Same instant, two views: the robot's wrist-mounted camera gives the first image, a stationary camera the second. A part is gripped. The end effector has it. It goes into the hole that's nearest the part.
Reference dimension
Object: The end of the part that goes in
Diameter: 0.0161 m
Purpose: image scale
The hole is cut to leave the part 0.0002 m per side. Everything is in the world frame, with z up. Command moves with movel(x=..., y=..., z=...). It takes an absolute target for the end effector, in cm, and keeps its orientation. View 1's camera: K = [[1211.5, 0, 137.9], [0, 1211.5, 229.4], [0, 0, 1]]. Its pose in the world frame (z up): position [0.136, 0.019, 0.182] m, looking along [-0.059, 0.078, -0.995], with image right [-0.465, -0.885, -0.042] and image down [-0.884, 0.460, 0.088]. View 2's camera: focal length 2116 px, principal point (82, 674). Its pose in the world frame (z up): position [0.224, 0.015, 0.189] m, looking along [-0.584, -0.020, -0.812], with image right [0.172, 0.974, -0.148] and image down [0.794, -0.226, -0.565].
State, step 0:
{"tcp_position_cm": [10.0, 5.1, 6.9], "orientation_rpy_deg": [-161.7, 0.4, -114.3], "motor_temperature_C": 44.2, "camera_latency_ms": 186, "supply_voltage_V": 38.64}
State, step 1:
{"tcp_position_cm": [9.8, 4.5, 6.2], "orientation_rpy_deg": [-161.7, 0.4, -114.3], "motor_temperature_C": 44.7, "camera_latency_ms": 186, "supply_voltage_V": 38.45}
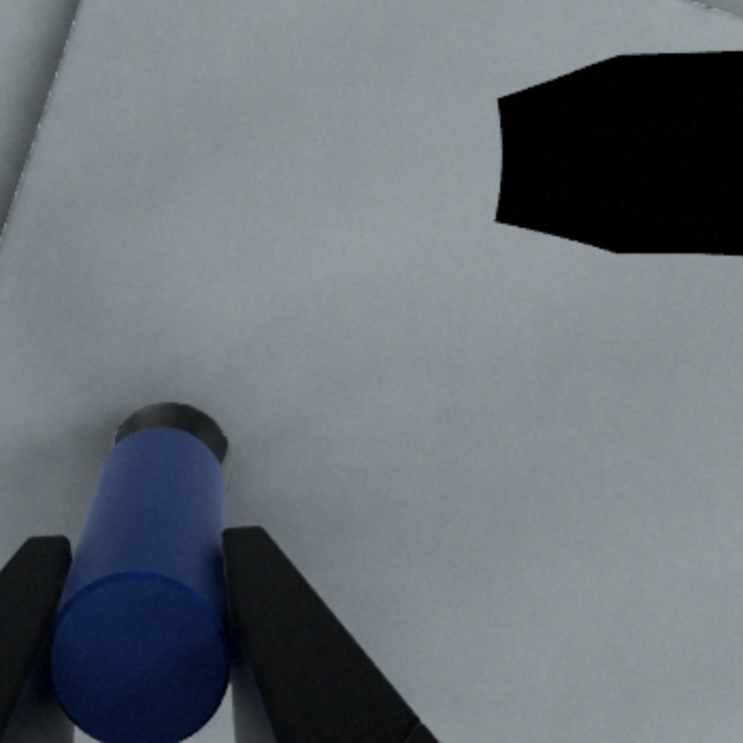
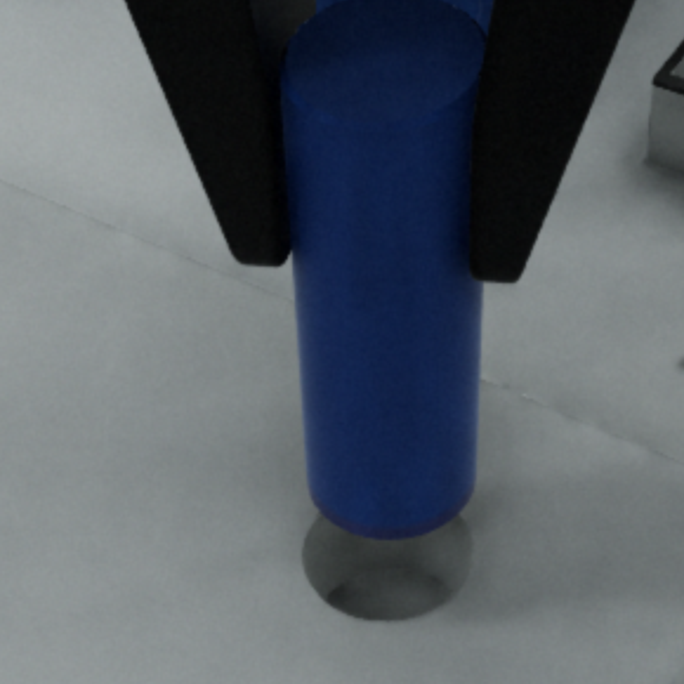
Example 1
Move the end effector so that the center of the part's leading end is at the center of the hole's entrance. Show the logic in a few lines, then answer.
Now at [9.8, 4.5, 6.2]
Move by [-0.1, -0.1, -1.2]
x: 9.8 - 0.1 = 9.7
y: 4.5 - 0.1 = 4.4
z: 6.2 - 1.2 = 5.0
=> movel(x=9.7, y=4.4, z=5.0)

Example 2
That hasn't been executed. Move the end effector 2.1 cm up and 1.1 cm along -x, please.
movel(x=8.7, y=4.5, z=8.3)

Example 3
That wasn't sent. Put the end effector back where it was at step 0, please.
movel(x=10.0, y=5.1, z=6.9)
